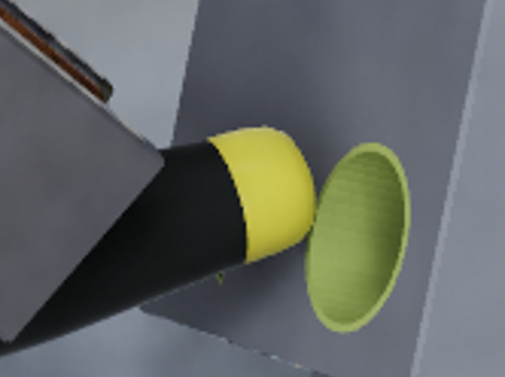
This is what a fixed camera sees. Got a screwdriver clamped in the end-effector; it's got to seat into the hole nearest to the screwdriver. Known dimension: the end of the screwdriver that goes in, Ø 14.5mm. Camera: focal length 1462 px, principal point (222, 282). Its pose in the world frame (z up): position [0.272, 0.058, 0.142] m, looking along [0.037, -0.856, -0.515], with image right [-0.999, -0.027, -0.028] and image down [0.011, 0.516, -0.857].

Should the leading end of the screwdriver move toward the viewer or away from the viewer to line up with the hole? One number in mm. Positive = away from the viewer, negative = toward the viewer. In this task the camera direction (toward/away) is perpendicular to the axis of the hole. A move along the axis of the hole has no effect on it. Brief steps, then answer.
Leading end at (302, 178), hole at (354, 237)
Gap along the axis ≈ 1.7 mm
Pushed straight in, it lands at (316, 181)
Its miss has a component of 49.2 px away from the viewer
Scale that way ≈ 4.81 px/mm
Offset = 49.2 / 4.81 = 10.2 mm
=> -10.2
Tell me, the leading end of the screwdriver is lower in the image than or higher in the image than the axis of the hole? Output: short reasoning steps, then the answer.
Leading end at (302, 178), hole at (354, 237)
Gap along the axis ≈ 1.7 mm
Pushed straight in, it lands at (316, 181)
Its miss has a component of 46.8 px toward the top of the picture
Scale that way ≈ 9.74 px/mm
Offset = 46.8 / 9.74 = 4.8 mm
=> higher
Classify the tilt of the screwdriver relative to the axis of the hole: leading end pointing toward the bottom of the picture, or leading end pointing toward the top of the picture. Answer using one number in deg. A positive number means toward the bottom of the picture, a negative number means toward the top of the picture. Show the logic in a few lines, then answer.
Leading end at (302, 178)
20 mm back along its center line: (124, 232)
If it were straight, that would be at (128, 140)
The difference has a component of 91.3 px toward the bottom of the picture
At about 9.96 px/mm, that's 91.3 / 9.96 = 9.2 mm
Its back end leans asin(9.2 / 20) = 27° that way, so its leading end points toward the top of the picture
=> -27
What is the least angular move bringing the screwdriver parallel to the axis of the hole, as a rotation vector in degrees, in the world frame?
[11, -25, -4]
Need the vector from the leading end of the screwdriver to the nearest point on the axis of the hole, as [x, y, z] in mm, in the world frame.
[-3.5, 10.7, -0.8]
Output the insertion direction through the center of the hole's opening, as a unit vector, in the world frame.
[-0.87, -0.31, -0.39]
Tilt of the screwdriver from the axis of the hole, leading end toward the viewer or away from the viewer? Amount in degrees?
6° toward
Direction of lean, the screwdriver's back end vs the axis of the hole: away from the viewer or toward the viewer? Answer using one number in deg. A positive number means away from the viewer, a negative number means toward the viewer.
+6
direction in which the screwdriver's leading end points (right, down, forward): [0.92, -0.29, 0.27]
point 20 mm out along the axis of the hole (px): (174, 200)
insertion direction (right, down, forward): [0.89, 0.16, 0.44]
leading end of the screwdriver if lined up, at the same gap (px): (340, 234)
